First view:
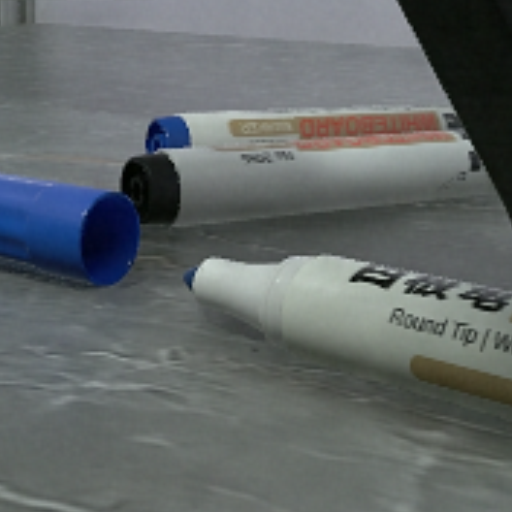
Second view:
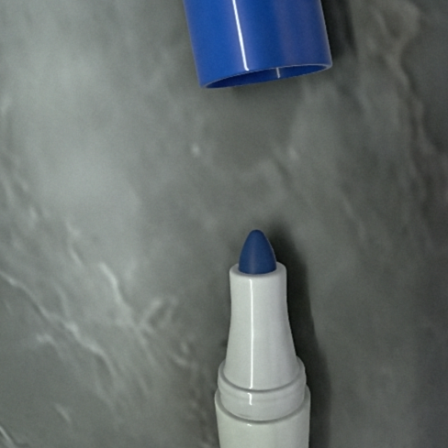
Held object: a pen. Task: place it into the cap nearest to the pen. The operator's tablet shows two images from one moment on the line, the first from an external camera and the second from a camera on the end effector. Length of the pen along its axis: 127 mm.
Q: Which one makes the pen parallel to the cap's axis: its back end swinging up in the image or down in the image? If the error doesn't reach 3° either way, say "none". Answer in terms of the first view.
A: none
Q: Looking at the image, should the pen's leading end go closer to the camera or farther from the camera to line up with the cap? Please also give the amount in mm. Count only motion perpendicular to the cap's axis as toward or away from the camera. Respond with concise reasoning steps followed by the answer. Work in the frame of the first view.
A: The first view: leading end at (185, 276), cap at (110, 239)
The second view: leading end at (256, 229), cap at (266, 76)
Let g be the gap along the axis, d the offset away from the first view's camera, and s the offset downward in the first view
s ≈ 3.0 mm
In the first view it looks 11.0 mm out along the axis: 0.77 g + 0.64 d - 0.01 s = 11.0
In the second view it looks -4.2 mm across the axis (right is positive): 0.96 d - 0.29 s = -4.2
Solving: g = 17.2 mm, d = -3.5 mm
So: 3.5 mm farther
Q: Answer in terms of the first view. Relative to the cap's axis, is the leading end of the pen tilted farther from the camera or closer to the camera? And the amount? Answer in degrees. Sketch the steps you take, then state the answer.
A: Leading end at (185, 276)
30 mm back along its center line: (356, 318)
If it were straight, that would be at (375, 315)
The difference has a component of 16.1 px closer to the camera
At about 3.78 px/mm, that's 16.1 / 3.78 = 4.3 mm
Its back end leans asin(4.3 / 30) = 8° that way, so its leading end points farther from the camera
So: 8° farther
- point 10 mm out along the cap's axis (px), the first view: (163, 249)
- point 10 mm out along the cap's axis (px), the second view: (281, 165)
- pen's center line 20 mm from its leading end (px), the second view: (261, 372)
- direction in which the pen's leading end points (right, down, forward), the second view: [-0.03, -0.90, -0.44]
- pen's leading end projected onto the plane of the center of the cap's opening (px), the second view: (228, 84)
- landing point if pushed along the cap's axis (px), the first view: (91, 257)
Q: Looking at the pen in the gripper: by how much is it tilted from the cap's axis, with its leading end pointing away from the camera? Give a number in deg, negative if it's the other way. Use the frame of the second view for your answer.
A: 1
